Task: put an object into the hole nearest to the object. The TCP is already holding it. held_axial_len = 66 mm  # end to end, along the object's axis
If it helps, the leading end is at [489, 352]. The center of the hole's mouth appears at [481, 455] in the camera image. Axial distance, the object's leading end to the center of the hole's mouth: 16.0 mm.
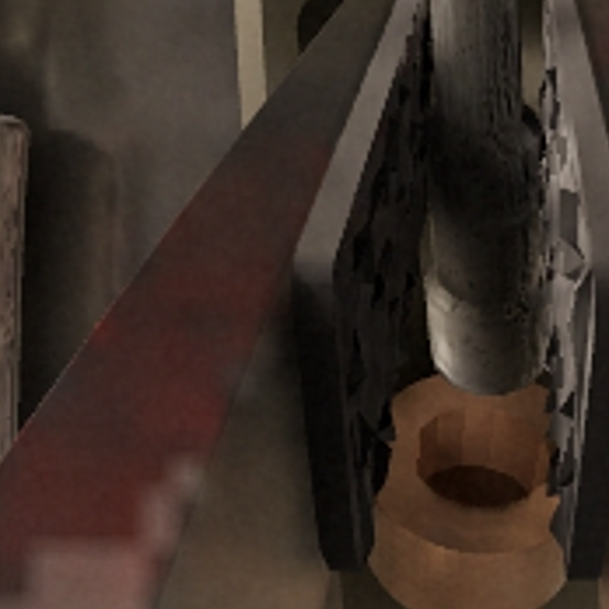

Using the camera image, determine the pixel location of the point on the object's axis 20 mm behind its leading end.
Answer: [485, 236]

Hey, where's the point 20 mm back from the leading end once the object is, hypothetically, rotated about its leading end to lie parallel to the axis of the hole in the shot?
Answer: [504, 222]

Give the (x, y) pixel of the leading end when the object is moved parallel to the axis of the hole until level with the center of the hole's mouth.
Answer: [479, 435]

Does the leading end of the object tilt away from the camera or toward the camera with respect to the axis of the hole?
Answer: Away

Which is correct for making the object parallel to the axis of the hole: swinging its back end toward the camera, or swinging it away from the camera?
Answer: Away

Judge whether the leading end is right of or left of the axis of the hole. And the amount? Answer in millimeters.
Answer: 1 mm left

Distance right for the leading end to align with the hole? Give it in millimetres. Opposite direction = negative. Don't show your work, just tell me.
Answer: 1

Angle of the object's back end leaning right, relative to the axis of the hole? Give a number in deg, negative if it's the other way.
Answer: -5

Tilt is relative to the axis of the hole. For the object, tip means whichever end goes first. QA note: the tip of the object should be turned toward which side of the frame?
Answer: Left

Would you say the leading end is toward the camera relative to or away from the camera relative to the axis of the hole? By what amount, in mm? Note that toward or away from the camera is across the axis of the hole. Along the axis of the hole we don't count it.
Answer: 3 mm away

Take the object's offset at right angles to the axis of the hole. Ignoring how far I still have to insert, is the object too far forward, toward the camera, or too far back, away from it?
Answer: It's too far back.
